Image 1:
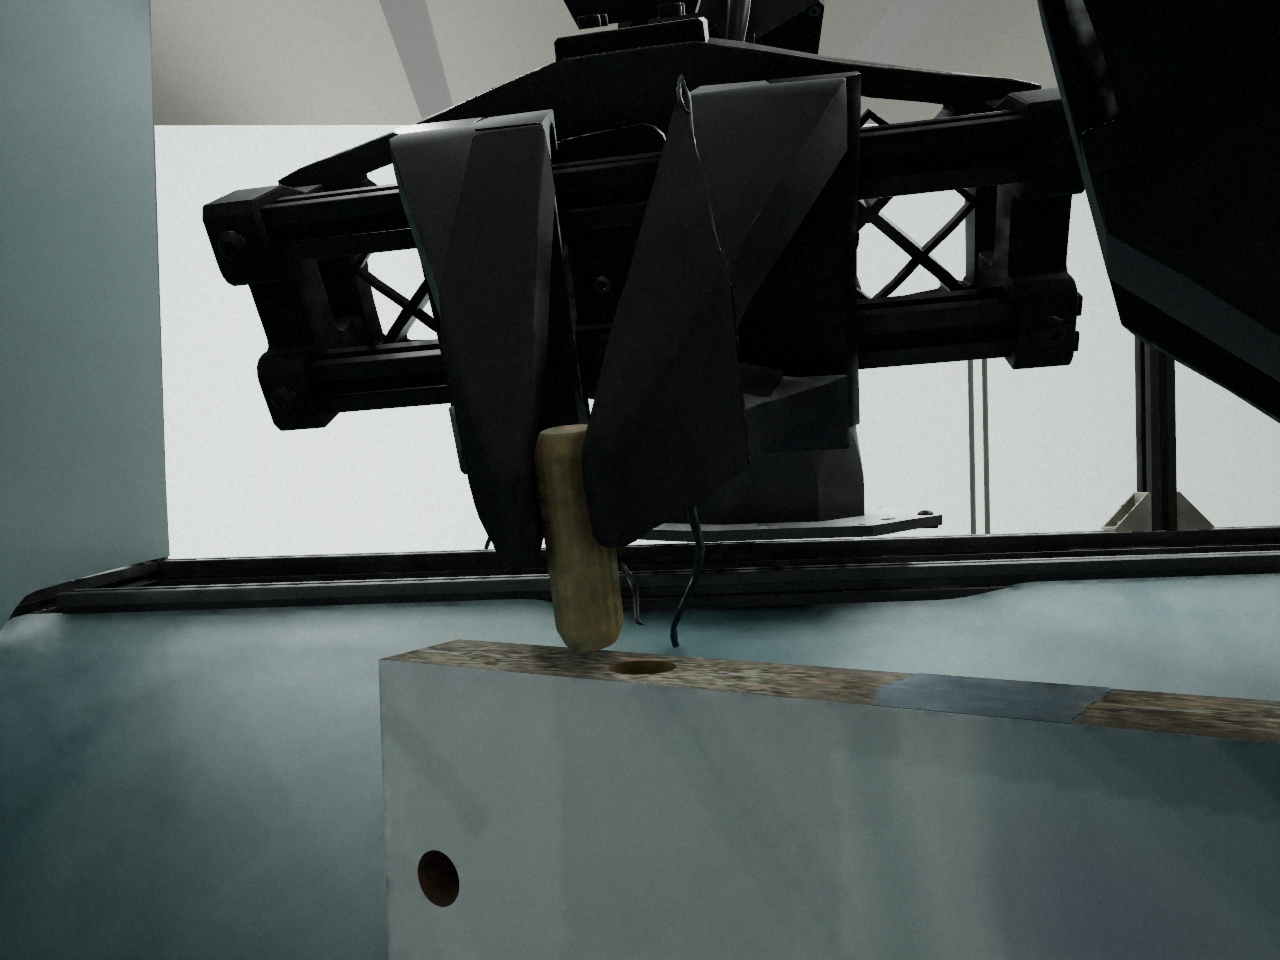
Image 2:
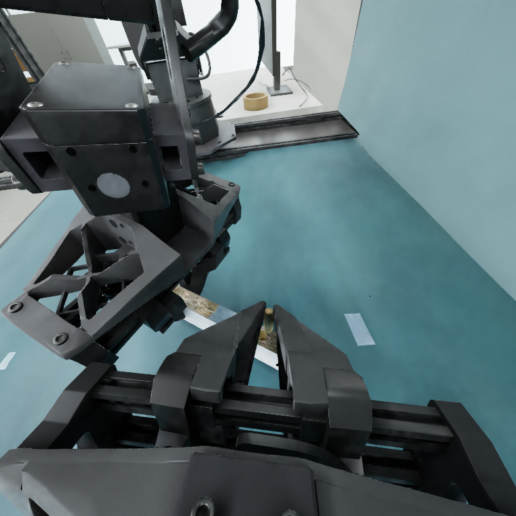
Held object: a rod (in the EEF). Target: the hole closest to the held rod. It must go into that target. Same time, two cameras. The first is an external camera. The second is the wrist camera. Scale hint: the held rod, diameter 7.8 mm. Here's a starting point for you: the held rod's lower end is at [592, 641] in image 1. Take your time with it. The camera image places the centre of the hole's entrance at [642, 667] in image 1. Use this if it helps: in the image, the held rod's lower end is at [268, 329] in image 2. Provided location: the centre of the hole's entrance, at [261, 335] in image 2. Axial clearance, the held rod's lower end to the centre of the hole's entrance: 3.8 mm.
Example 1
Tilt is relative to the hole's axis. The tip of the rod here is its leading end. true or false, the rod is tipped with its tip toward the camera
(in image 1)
false
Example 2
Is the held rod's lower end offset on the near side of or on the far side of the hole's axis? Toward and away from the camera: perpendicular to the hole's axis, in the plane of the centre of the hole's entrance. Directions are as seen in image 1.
Near side
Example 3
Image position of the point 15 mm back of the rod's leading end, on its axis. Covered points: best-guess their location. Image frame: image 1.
[577, 515]
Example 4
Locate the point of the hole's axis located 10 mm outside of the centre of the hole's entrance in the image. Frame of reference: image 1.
[640, 583]
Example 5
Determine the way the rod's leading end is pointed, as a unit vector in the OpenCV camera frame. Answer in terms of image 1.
[0.10, 0.97, 0.21]
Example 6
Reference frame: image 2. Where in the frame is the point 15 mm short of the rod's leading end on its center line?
[268, 318]
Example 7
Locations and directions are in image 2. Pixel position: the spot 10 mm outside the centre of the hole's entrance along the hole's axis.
[261, 330]
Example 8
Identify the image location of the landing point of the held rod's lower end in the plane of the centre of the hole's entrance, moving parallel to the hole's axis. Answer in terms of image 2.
[268, 331]
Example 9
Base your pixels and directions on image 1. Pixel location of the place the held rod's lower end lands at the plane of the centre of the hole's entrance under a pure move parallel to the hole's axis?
[592, 674]
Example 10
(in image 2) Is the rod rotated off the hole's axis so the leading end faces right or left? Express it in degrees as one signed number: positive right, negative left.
-5.1
